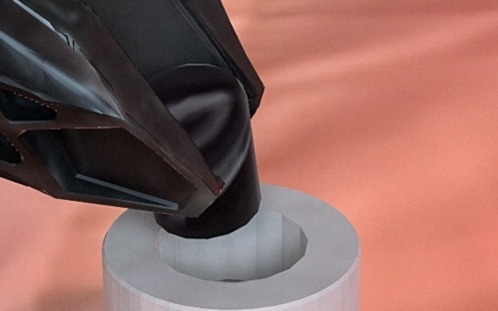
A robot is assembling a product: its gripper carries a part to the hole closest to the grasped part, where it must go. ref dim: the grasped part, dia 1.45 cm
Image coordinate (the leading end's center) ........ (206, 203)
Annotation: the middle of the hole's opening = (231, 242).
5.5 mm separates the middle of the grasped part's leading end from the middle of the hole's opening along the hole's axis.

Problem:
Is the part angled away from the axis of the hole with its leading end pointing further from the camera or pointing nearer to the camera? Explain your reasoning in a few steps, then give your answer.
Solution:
If it were straight, the part would be seen about 61° from end-on
It's seen about 51° from end-on
Its upper end leans 61 - 51 = 10° nearer to the camera, so its leading end points further from the camera
Answer: Further

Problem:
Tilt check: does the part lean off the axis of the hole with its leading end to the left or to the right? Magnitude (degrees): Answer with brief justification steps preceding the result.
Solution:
Leading end at (206, 203)
20 mm back along its center line: (187, 84)
If it were straight, that would be at (204, 69)
The difference has a component of 17.0 px to the left
At about 7.73 px/mm, that's 17.0 / 7.73 = 2.2 mm
Its upper end leans asin(2.2 / 20) = 6° that way, so its leading end points to the right
Answer: 6 deg right

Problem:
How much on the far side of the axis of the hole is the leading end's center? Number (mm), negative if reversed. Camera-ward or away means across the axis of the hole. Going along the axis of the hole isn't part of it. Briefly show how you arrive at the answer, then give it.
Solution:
Leading end at (206, 203), hole at (231, 242)
Gap along the axis ≈ 5.5 mm
Pushed straight in, it lands at (207, 239)
Its miss has a component of 3.7 px further from the camera
Scale that way ≈ 3.73 px/mm
Offset = 3.7 / 3.73 = 1.0 mm
Answer: 1.0

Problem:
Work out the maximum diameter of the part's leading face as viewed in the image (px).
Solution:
110

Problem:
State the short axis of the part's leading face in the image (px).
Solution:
68

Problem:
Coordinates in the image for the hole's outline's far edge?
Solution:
(230, 204)

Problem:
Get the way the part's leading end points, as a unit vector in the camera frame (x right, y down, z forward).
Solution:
[0.14, 0.78, 0.62]

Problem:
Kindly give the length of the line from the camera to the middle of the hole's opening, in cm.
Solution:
31.1 cm

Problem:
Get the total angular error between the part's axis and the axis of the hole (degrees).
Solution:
12
